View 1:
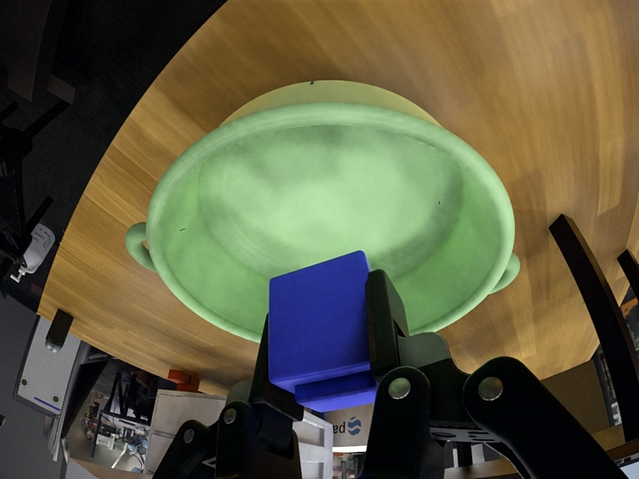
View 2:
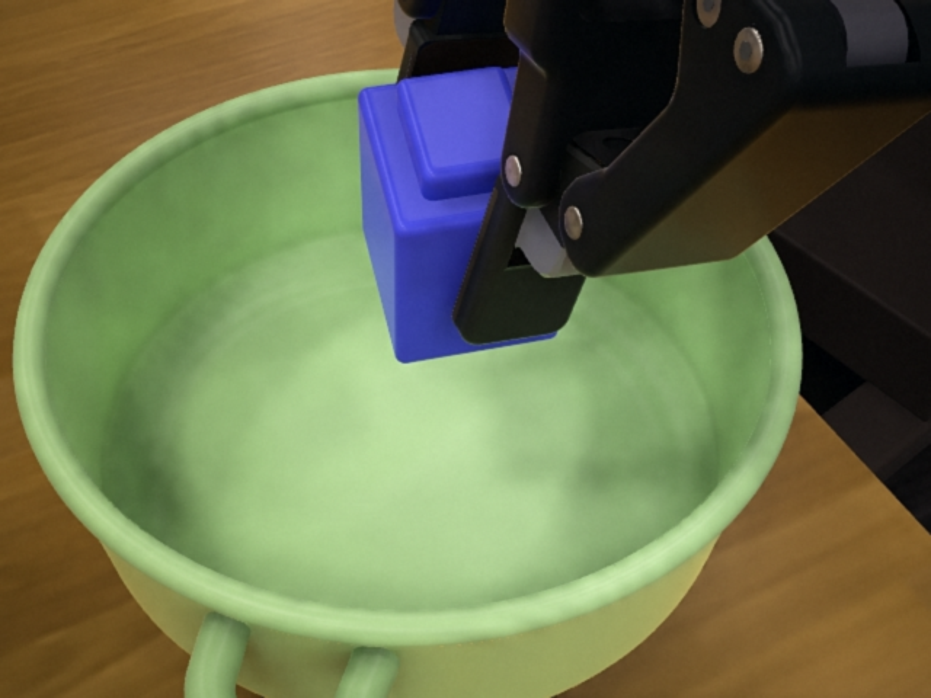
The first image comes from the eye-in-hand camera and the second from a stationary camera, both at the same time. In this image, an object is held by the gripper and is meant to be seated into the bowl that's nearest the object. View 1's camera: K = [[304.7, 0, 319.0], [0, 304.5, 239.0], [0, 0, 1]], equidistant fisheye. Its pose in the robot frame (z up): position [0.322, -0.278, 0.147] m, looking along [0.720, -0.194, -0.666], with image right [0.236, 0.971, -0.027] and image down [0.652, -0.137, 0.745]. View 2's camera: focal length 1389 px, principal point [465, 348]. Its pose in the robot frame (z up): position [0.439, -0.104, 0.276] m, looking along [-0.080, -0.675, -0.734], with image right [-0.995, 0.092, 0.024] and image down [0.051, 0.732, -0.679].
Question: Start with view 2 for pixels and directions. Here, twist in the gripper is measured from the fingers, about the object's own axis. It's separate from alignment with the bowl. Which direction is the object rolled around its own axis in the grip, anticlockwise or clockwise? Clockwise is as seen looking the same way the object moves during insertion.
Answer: clockwise
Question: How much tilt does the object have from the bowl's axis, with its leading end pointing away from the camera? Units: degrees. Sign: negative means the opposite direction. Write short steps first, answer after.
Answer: Leading end at [457, 283]
30 mm back along its center line: [462, 179]
If it were straight, that would be at [461, 165]
The difference has a component of 12.4 px nearer to the camera
At about 3.57 px/mm, that's 12.4 / 3.57 = 3.5 mm
Its tail end leans asin(3.5 / 30) = 7° that way, so its leading end points further from the camera
Answer: 7
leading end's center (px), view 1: [329, 285]
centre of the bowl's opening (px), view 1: [329, 289]
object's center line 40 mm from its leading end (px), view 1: [341, 387]
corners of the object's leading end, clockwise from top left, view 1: [267, 276], [362, 246], [382, 292], [303, 314]
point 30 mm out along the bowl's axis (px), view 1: [328, 357]
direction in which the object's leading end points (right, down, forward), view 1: [-0.09, -0.72, 0.68]
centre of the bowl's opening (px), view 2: [410, 295]
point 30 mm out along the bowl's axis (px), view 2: [409, 180]
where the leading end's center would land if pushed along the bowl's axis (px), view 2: [457, 299]
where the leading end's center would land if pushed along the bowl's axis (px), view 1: [329, 276]
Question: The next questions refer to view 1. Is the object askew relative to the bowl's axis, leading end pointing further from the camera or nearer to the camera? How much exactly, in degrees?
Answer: further, 1°
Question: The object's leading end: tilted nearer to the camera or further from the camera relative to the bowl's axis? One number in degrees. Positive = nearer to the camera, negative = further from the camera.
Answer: -1
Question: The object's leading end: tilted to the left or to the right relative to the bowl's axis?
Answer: left
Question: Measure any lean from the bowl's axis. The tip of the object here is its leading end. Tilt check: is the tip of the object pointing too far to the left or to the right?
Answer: left
